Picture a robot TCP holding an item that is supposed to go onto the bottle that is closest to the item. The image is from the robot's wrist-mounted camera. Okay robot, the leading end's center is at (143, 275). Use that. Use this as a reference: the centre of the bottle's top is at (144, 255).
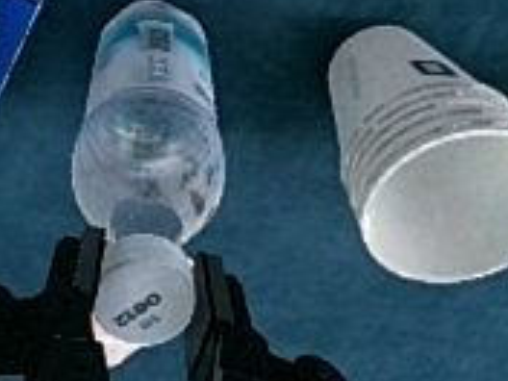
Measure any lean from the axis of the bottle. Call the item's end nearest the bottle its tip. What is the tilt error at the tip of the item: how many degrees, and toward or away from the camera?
11° away from the camera

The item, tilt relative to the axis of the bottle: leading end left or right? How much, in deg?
left, 1°
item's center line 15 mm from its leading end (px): (142, 303)
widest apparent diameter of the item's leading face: 98 px
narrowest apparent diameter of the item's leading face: 82 px
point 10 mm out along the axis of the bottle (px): (144, 277)
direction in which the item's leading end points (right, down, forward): [0.02, -0.41, 0.91]
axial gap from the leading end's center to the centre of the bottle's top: 8.6 mm
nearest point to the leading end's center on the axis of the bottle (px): (144, 274)
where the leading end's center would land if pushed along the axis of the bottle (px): (143, 256)
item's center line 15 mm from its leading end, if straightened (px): (141, 310)
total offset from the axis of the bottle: 0.4 mm
